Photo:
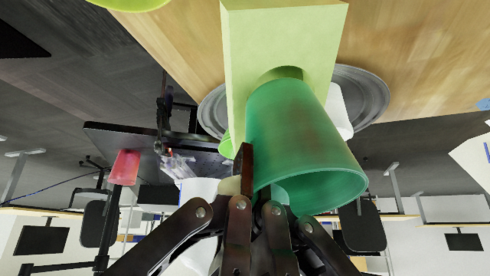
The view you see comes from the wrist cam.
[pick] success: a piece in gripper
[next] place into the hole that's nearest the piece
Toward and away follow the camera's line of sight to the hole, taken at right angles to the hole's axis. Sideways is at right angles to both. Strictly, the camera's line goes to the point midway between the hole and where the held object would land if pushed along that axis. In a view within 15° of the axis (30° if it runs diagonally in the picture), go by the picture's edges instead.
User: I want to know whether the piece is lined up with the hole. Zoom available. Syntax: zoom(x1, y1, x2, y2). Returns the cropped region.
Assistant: zoom(160, 20, 380, 240)
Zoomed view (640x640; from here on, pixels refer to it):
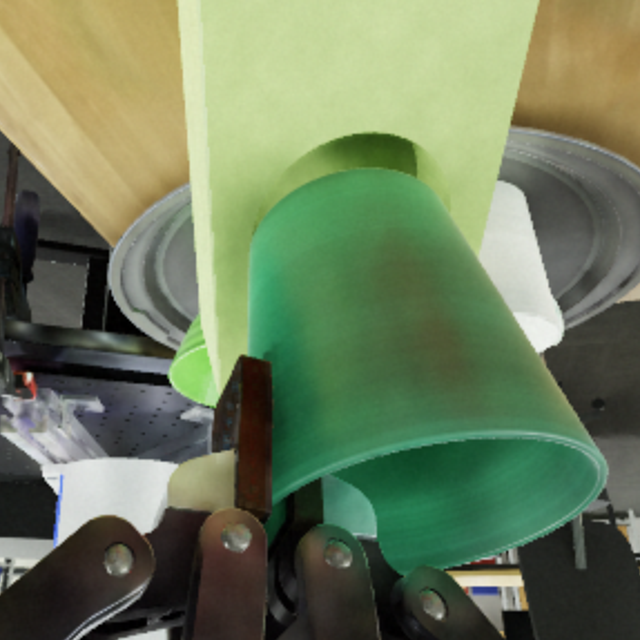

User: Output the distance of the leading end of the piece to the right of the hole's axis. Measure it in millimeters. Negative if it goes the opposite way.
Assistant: -3.1

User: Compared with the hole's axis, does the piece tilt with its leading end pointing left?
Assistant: No

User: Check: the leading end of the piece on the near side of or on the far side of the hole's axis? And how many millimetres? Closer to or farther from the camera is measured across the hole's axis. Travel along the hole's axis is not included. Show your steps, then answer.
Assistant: Leading end at (346, 243), hole at (352, 232)
Gap along the axis ≈ 12.6 mm
Pushed straight in, it lands at (333, 222)
Its miss has a component of 19.9 px to the near side
Scale that way ≈ 2.72 px/mm
Offset = 19.9 / 2.72 = 7.3 mm
Answer: Near side, 7.3 mm

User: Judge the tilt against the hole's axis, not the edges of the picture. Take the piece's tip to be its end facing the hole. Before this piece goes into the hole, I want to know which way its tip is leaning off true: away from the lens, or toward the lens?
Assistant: Toward the lens

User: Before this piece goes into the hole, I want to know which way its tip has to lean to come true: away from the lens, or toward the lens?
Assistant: Away from the lens

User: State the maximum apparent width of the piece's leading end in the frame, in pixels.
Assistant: 200 px

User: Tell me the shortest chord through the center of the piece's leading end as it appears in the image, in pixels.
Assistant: 134 px

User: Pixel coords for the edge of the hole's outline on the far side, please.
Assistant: (393, 297)

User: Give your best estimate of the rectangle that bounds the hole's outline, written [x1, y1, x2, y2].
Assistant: [252, 132, 450, 315]

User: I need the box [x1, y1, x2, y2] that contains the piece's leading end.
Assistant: [250, 164, 444, 306]

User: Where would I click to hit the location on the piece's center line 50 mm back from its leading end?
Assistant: (386, 391)

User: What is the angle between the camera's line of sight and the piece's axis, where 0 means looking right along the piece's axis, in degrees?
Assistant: 47 deg

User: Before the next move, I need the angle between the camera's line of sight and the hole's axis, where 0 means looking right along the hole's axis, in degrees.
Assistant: 36 deg

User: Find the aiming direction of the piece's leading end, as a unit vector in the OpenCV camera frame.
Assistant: [-0.11, -0.80, 0.59]

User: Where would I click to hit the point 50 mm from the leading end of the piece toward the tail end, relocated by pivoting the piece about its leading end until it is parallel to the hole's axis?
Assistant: (415, 353)

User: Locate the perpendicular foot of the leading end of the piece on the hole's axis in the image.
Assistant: (366, 254)

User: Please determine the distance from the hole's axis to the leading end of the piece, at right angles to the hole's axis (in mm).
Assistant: 7.9 mm
